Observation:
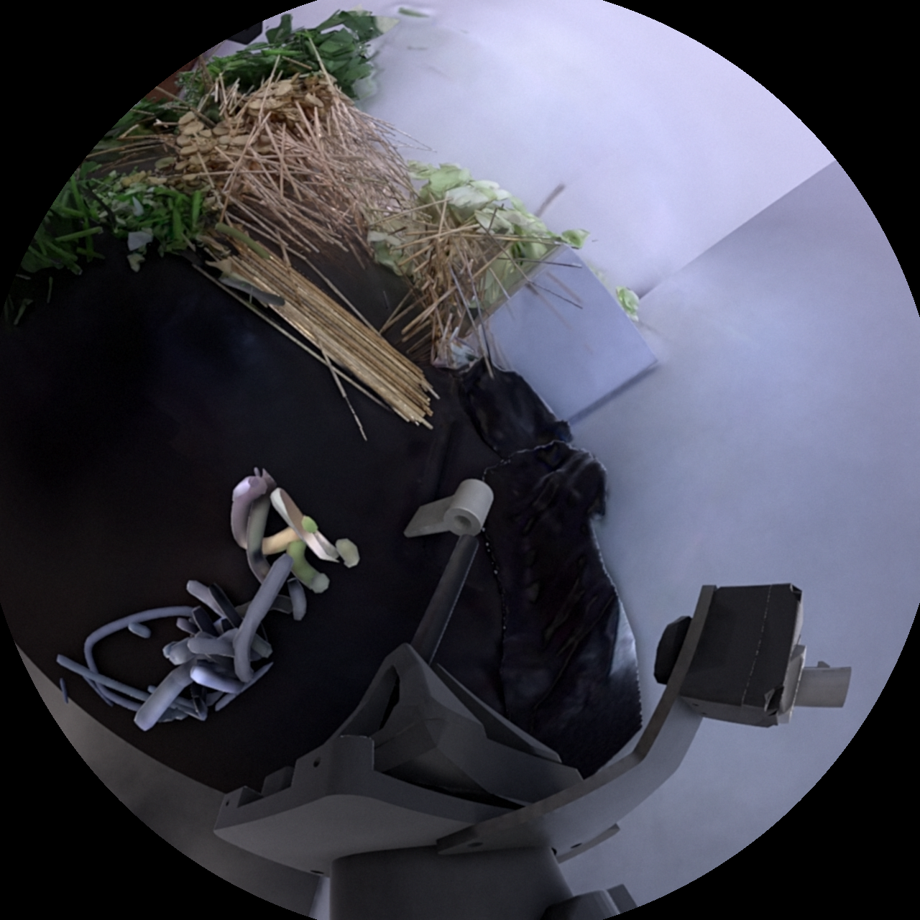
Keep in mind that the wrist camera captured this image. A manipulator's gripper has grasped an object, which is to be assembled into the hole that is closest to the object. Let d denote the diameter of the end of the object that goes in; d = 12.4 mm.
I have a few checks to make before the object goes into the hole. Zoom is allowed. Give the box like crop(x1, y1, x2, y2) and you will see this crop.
crop(430, 470, 560, 600)
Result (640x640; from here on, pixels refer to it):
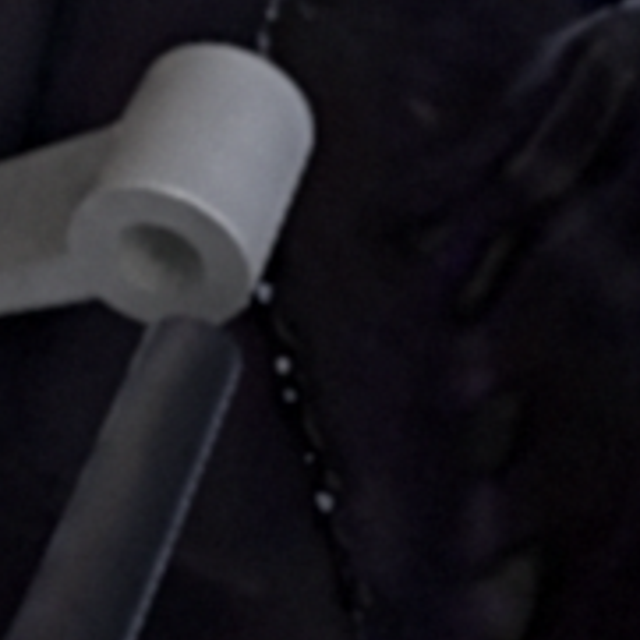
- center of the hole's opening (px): (157, 260)
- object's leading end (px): (193, 349)
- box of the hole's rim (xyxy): [110, 222, 205, 296]
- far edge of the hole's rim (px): (145, 290)
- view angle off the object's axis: 50°
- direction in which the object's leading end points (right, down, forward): [0.31, -0.54, 0.78]
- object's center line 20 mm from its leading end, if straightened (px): (142, 468)
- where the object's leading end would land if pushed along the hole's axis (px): (220, 287)
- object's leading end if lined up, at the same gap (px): (129, 321)
